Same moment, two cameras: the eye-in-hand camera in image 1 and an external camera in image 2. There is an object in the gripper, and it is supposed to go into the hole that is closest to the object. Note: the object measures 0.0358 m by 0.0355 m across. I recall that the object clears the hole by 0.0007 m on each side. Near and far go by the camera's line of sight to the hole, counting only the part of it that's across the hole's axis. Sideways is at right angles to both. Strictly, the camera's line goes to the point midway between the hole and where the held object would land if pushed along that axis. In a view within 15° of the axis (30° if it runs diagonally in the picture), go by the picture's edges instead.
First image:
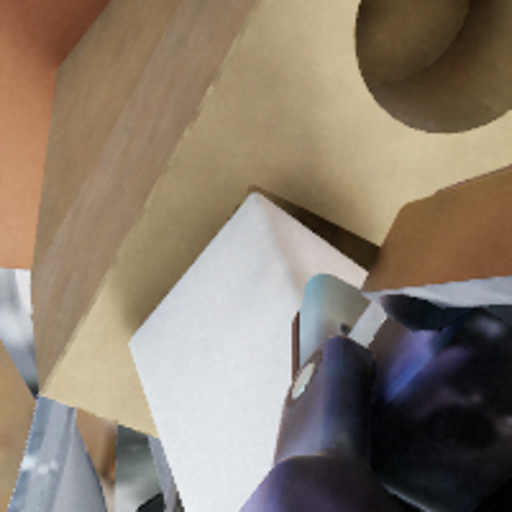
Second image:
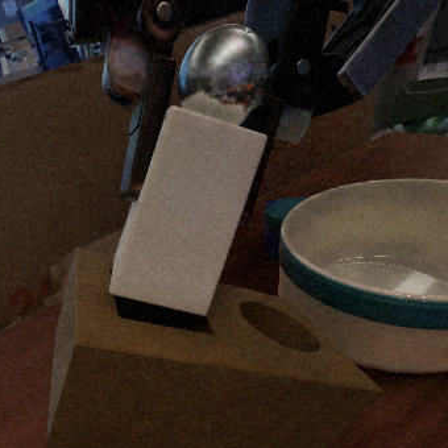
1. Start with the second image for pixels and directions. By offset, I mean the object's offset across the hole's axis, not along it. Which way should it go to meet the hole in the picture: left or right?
Right
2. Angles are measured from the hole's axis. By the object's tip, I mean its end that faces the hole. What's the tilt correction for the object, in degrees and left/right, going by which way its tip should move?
3° left
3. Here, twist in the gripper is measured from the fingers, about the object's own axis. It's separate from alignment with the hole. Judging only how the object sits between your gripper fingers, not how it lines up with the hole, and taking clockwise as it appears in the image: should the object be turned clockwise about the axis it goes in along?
No
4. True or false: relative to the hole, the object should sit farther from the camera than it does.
False
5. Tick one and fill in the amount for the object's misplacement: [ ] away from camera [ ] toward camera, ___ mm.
Away from camera, 3 mm
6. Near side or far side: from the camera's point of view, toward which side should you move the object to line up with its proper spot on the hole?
Near side
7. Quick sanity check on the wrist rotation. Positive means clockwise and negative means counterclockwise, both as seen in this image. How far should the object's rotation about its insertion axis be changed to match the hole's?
-9°
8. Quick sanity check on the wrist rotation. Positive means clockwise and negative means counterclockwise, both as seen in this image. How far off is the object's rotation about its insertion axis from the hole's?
9°
